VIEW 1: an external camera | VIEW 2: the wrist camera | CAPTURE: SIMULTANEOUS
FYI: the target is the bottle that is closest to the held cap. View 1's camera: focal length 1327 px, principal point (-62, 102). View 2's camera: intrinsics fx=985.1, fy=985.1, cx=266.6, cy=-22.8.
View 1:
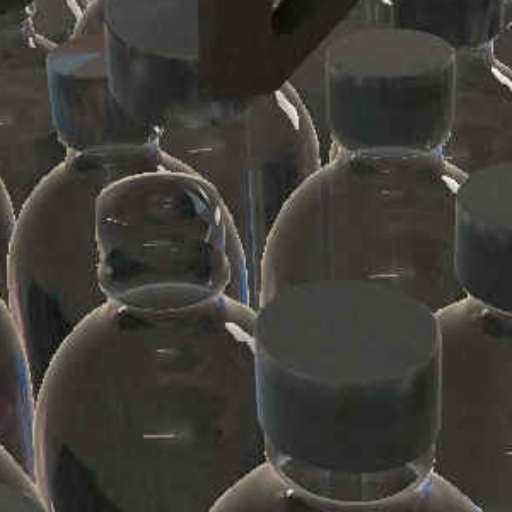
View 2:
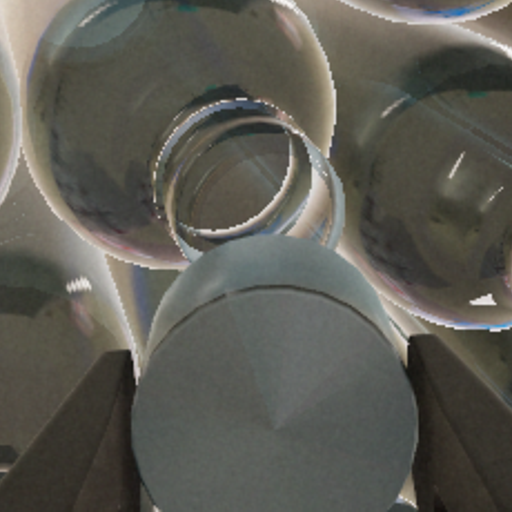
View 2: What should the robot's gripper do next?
Swing the held cap's tail end 16 deg right and 7 deg down in the image, pivoting on its leading end. Shift the held cap 8.7 mm right and 3.3 mm up in the image. Then slide it straight on.
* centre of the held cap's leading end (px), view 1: (184, 75)
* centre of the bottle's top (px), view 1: (157, 200)
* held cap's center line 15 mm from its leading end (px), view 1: (182, 12)
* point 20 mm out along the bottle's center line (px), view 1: (149, 109)
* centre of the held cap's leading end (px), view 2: (270, 355)
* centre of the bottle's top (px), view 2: (267, 221)
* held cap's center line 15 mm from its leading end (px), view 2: (274, 420)
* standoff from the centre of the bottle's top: 29.2 mm
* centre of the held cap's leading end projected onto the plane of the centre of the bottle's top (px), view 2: (208, 250)
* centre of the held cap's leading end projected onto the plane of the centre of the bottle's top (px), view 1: (194, 213)
